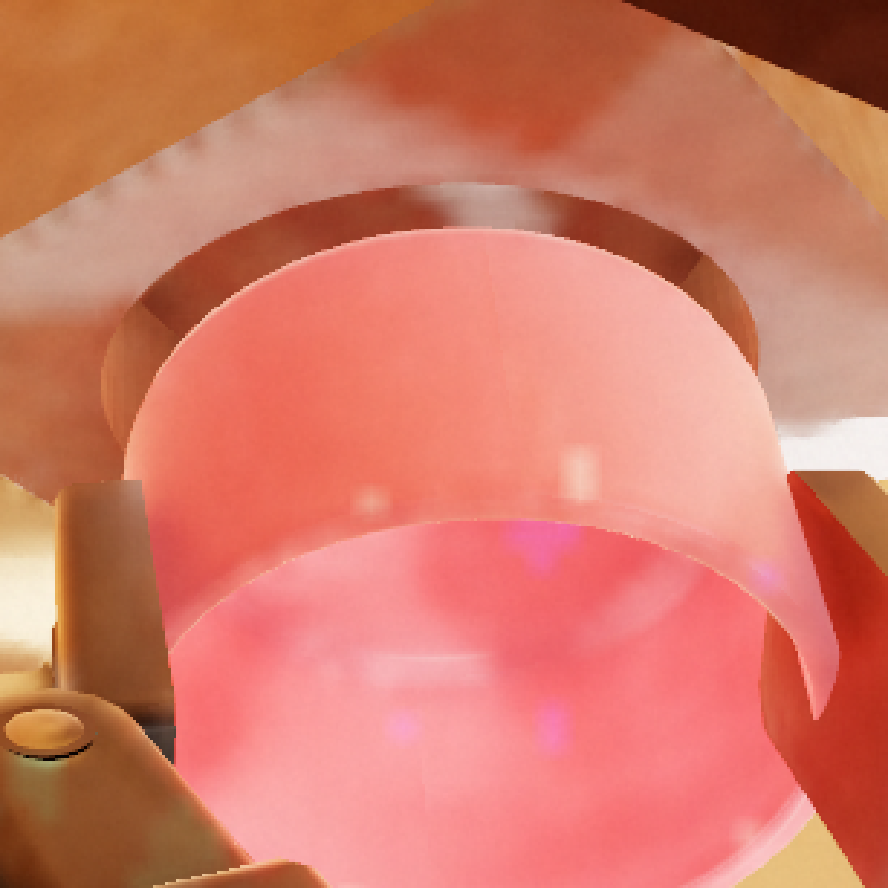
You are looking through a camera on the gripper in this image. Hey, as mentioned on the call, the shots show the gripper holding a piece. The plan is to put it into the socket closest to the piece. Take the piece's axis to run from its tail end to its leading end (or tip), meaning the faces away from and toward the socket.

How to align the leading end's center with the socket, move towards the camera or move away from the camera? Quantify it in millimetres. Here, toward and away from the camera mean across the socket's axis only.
away, 0.3 mm

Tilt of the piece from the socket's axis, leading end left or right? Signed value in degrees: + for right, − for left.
-0.9

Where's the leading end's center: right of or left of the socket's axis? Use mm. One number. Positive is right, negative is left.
0.9

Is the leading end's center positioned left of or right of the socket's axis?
right

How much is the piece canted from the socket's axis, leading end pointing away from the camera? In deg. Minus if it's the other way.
12.5

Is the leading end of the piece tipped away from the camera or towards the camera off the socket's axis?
away
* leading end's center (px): (441, 452)
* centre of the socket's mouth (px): (424, 390)
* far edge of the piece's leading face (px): (458, 650)
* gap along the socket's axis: 6.6 mm
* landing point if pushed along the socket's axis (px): (435, 387)
